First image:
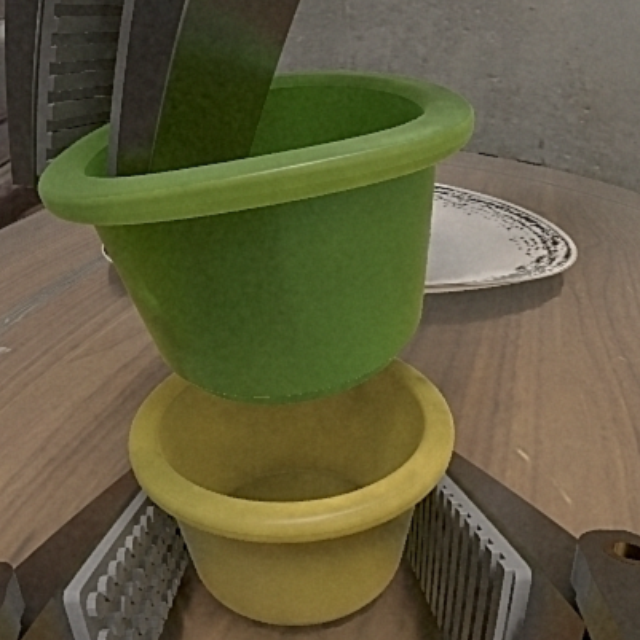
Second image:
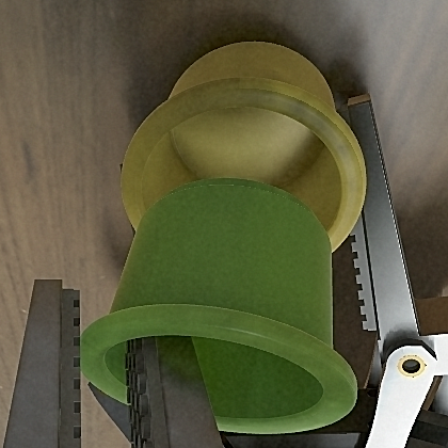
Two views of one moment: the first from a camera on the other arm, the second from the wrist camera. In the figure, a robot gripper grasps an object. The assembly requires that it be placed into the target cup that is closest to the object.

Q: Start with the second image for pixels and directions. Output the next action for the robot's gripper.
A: Tilt the object's rear end 12.8° closer to the camera, pivoting on its leading end. Shift the object 1.9 mm farther from the camera. Then guide it straight in.
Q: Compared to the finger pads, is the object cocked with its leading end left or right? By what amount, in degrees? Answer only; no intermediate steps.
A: Right, 14.4°
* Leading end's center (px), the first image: (289, 322)
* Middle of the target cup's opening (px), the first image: (289, 406)
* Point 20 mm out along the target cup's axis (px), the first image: (282, 296)
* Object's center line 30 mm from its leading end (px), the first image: (253, 139)
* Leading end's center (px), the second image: (232, 237)
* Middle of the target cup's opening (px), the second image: (236, 201)
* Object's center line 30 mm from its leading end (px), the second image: (211, 367)
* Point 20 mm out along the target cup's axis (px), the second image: (228, 261)
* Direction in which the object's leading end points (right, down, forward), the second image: [0.21, -0.88, 0.44]
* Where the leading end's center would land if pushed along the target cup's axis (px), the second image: (238, 194)
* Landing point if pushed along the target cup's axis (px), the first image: (293, 400)
